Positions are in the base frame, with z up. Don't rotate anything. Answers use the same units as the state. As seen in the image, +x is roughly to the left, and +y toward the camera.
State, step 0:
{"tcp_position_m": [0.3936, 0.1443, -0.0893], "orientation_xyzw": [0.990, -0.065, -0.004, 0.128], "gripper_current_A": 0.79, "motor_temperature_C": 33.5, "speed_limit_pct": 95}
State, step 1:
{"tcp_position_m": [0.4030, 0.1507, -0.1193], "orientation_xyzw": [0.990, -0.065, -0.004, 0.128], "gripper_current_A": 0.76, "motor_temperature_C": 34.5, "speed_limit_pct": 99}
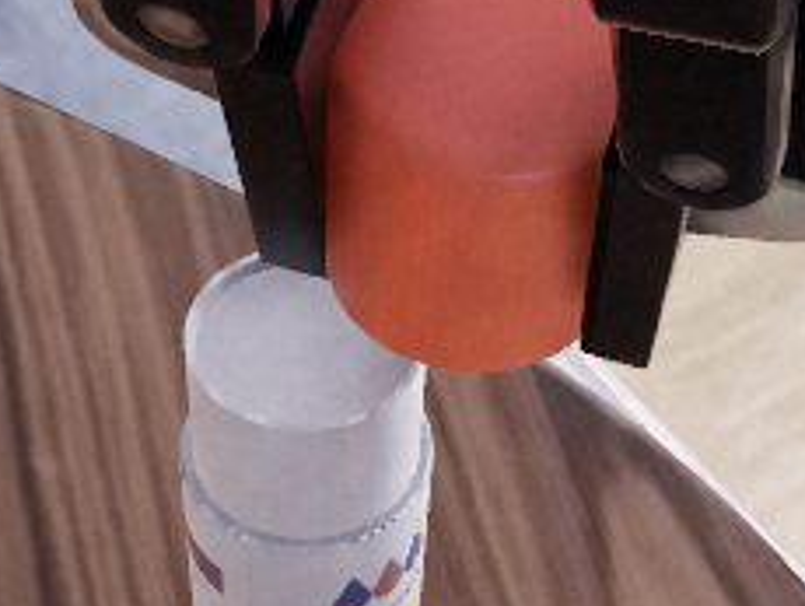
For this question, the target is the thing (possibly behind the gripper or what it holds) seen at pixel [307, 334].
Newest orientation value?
[0.990, -0.065, -0.004, 0.128]

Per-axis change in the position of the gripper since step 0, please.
[0.0094, 0.0064, -0.0300]

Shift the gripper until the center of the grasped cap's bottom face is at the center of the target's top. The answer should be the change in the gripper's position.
[0.0157, -0.0014, -0.0170]
